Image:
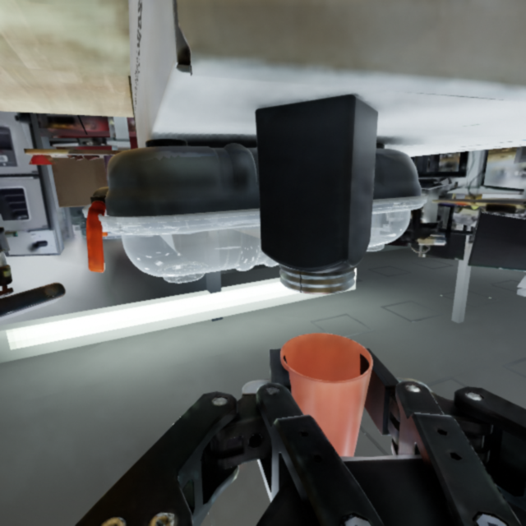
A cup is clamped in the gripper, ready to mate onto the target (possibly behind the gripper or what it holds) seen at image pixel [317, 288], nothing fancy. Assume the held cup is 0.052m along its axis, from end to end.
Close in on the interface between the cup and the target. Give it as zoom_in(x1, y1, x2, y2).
zoom_in(190, 220, 430, 460)
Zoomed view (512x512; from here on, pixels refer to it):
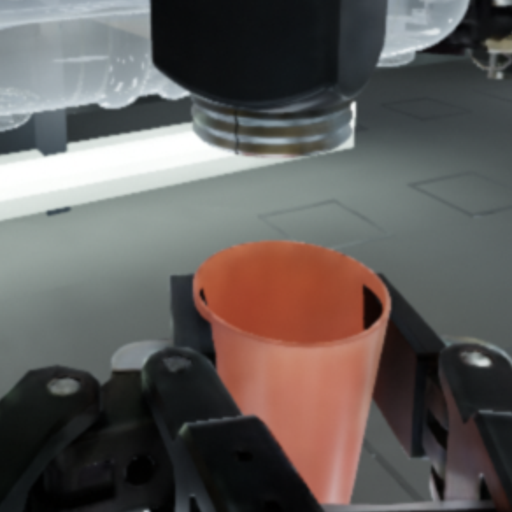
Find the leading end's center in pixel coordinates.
(289, 284)
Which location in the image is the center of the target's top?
(271, 144)
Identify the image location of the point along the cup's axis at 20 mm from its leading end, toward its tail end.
(286, 366)
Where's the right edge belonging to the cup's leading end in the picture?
(392, 292)
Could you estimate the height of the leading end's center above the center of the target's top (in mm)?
31.2
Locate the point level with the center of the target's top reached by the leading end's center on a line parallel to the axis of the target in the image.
(292, 142)
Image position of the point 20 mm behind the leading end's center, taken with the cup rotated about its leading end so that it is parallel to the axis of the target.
(287, 367)
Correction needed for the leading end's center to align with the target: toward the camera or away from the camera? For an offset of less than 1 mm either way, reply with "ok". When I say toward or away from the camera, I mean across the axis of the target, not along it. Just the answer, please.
toward
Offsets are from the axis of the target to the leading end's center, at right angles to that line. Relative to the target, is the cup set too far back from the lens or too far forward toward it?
Too far back from the lens, 1.8 mm.
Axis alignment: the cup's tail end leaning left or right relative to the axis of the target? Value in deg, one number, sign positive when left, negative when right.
+1
